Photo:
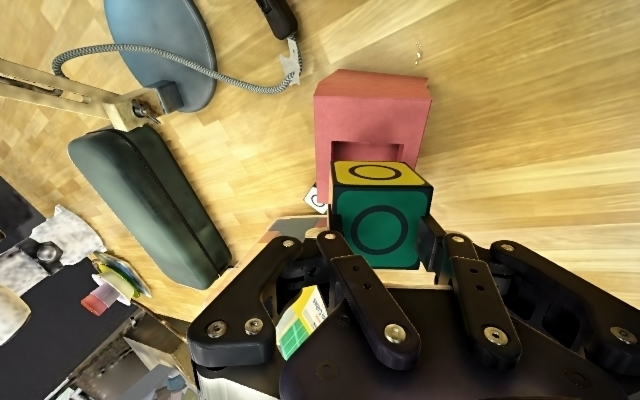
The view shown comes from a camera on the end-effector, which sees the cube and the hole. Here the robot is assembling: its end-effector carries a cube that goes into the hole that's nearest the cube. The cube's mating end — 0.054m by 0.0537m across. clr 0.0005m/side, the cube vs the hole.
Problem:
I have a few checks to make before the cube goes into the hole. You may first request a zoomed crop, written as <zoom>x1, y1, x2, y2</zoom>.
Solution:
<zoom>270, 90, 450, 270</zoom>
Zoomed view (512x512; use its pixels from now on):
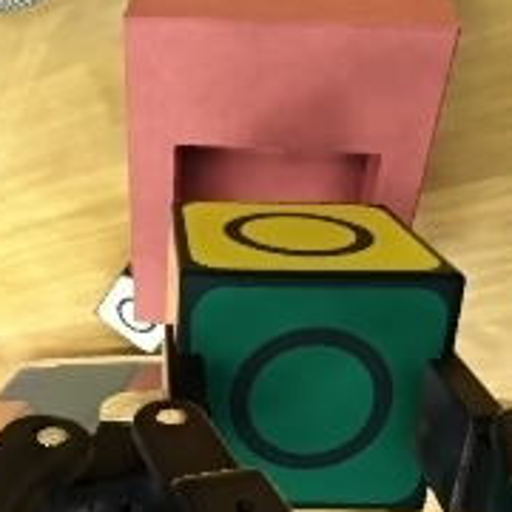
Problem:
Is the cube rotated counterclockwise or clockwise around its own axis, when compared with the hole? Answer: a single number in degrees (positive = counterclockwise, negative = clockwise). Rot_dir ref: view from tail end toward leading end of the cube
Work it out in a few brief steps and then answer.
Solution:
Across its leading end, its midline runs from (166, 299) to (373, 302)
Matched to the hole, that would run from (166, 300) to (373, 301)
So it's rolled about 1° clockwise
Final answer: -1
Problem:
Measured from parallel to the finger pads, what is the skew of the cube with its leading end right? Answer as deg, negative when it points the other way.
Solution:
0
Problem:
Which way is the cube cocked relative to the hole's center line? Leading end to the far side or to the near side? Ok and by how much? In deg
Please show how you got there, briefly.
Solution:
Leading end at (270, 300)
50 mm back along its center line: (306, 389)
If it were straight, that would be at (268, 449)
The difference has a component of 50.4 px to the near side
At about 3.25 px/mm, that's 50.4 / 3.25 = 15.5 mm
Its tail end leans asin(15.5 / 50) = 18° that way, so its leading end points to the far side
Final answer: Far side, 18°
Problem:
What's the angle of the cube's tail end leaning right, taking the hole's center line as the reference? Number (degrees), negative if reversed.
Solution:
8
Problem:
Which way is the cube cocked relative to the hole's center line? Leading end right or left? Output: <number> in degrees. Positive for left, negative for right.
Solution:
8
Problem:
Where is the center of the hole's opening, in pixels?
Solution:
(268, 234)
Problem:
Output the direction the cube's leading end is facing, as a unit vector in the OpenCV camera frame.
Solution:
[0.01, -0.37, 0.93]
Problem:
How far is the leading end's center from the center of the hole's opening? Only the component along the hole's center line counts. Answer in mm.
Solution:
28.9 mm
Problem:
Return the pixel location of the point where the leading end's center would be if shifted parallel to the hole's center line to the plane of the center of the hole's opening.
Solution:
(270, 237)
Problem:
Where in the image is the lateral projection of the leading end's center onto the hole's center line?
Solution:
(267, 297)
